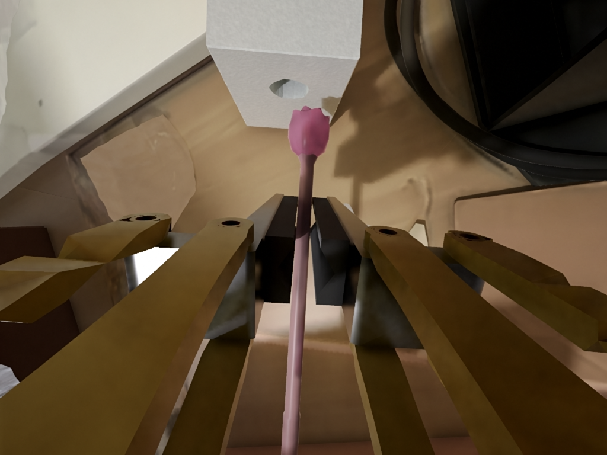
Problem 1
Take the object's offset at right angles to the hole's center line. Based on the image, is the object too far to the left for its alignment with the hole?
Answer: No

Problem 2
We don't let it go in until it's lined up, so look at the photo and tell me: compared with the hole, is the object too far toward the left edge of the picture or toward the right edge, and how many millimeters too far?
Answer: Toward the right edge, 11.4 mm

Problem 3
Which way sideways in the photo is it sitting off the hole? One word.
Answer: right

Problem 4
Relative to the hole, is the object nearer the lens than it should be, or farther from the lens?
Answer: Nearer

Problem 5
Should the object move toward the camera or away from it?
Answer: away
